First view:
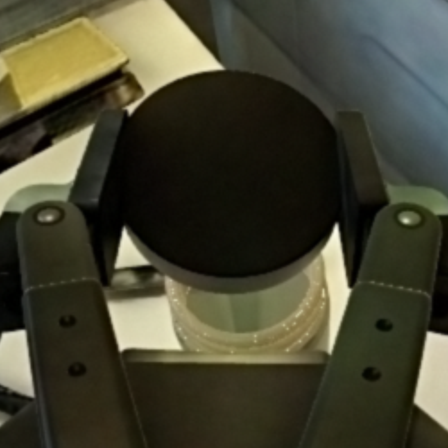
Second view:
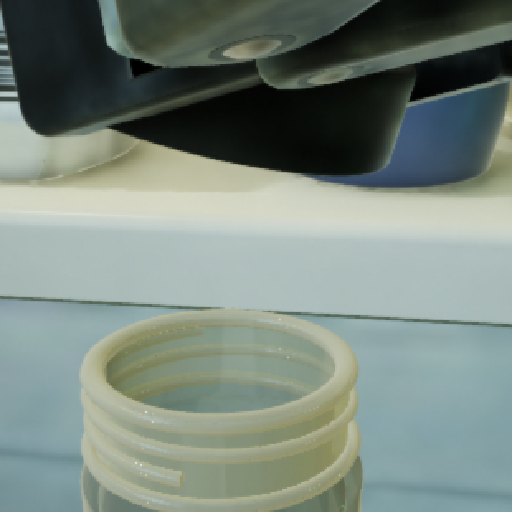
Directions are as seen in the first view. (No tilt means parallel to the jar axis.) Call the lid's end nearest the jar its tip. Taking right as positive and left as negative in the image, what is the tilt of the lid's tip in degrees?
-5°
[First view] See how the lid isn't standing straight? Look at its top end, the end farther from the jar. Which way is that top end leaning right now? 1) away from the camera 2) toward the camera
2
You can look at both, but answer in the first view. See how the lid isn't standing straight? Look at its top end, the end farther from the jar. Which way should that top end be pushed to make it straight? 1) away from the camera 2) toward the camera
1
